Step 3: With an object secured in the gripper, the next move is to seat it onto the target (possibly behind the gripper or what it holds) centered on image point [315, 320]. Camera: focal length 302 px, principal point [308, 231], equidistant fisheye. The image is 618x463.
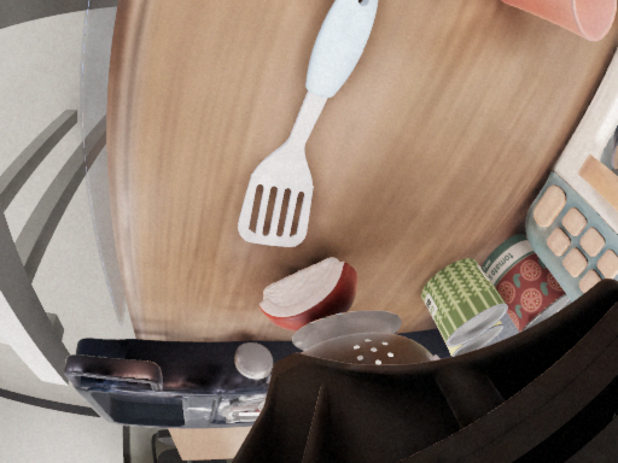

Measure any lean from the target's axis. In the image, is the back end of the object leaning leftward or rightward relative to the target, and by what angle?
Leftward, 8°
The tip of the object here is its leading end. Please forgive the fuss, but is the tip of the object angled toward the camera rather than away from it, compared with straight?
Yes
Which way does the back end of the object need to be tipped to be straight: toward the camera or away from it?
The back end needs to be tipped toward the camera.
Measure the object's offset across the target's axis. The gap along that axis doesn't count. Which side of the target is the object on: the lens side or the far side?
the far side
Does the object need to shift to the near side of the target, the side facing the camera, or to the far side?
near
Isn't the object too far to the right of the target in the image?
Yes
